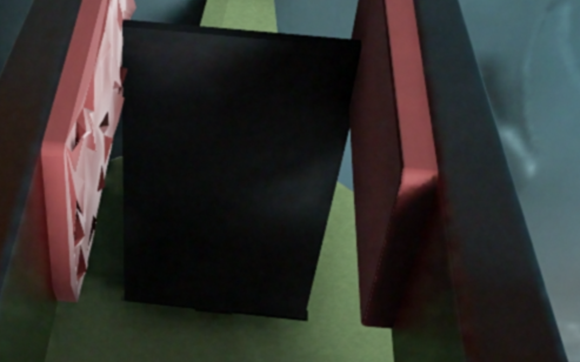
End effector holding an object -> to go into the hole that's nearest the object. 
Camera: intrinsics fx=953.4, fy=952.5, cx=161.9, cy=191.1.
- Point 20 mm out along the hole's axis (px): (225, 216)
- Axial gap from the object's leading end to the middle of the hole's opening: 0.1 mm
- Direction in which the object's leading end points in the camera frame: [-0.02, 0.67, 0.74]
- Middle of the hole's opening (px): (215, 297)
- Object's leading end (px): (213, 308)
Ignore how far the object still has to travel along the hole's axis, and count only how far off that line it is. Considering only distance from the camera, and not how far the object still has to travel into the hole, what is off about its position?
It is too close to the camera
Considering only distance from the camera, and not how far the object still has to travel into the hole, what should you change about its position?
Move it farther from the camera
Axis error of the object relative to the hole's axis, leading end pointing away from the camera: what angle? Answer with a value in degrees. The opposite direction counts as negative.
1
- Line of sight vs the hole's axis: 37°
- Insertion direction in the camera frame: [-0.04, 0.68, 0.73]
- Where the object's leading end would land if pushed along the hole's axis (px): (213, 309)
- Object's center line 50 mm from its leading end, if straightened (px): (245, 70)
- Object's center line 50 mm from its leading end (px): (239, 74)
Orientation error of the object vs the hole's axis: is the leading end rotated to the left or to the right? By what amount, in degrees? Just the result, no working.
Right, 1°
